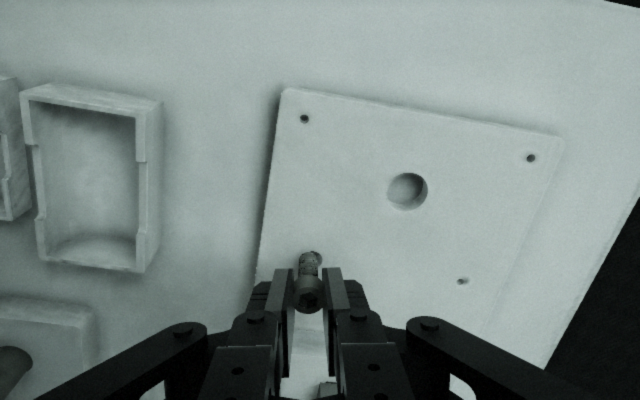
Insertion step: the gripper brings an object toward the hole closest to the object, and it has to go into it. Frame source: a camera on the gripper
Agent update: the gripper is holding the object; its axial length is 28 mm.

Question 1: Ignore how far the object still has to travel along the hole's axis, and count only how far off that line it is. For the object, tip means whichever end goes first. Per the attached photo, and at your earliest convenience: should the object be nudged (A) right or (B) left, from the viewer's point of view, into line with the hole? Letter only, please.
A
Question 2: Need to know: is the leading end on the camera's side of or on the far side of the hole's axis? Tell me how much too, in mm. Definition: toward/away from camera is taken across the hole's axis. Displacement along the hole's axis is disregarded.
camera's side, 1.8 mm
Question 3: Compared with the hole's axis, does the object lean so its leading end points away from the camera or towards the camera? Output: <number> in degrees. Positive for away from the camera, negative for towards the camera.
1
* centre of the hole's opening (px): (312, 260)
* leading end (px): (308, 260)
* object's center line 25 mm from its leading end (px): (308, 296)
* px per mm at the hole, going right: 2.3
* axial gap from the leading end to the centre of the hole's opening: 2.6 mm
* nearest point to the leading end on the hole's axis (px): (312, 263)
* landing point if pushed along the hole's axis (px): (308, 256)
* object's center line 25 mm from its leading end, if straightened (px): (308, 297)
